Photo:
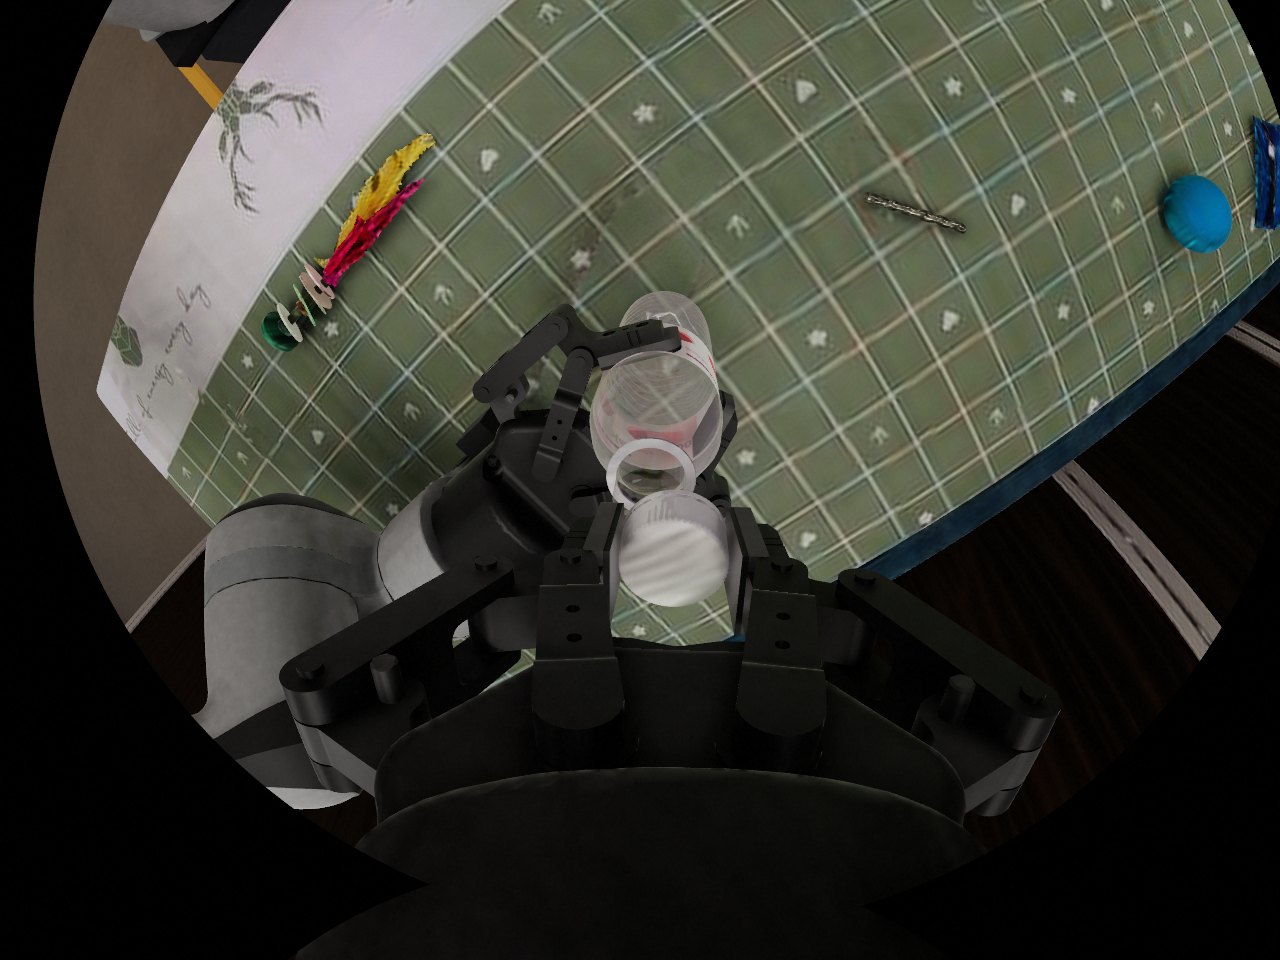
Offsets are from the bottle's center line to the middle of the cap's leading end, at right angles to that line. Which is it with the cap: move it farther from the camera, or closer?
Move it farther from the camera, 6.3 mm.
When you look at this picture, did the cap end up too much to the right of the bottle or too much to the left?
right
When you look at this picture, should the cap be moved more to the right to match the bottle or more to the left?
left
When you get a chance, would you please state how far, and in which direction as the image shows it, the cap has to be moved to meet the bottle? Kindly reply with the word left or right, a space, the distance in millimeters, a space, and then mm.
left 8.7 mm
